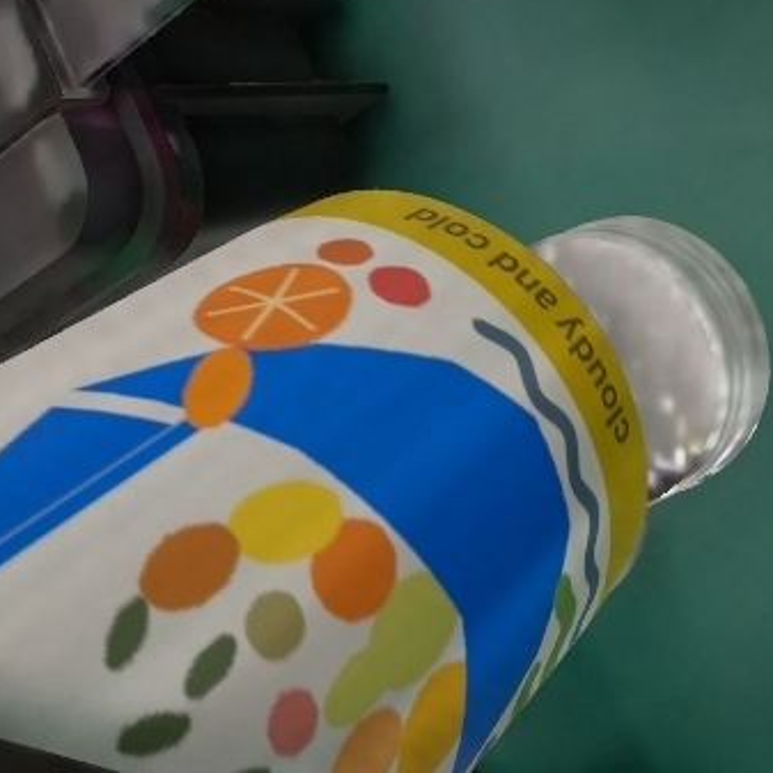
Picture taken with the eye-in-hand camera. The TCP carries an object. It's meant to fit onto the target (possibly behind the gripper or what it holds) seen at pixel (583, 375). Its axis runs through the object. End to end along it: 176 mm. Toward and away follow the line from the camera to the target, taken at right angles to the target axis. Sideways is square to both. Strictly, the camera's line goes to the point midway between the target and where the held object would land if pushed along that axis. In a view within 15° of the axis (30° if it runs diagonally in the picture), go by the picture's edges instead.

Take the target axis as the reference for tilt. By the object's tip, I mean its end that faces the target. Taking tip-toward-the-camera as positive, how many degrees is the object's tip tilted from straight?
8 degrees
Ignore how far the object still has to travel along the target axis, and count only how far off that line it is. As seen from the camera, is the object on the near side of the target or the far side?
far
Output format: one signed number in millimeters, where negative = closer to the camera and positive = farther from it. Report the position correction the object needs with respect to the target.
-11.9
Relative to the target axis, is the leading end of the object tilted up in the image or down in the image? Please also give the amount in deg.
13° up
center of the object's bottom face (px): (442, 403)
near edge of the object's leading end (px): (618, 342)
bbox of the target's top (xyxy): [463, 235, 717, 513]
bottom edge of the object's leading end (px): (553, 596)
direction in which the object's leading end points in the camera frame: [0.56, -0.35, 0.75]
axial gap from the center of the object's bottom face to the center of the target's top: 17.3 mm
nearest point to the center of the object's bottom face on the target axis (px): (523, 399)
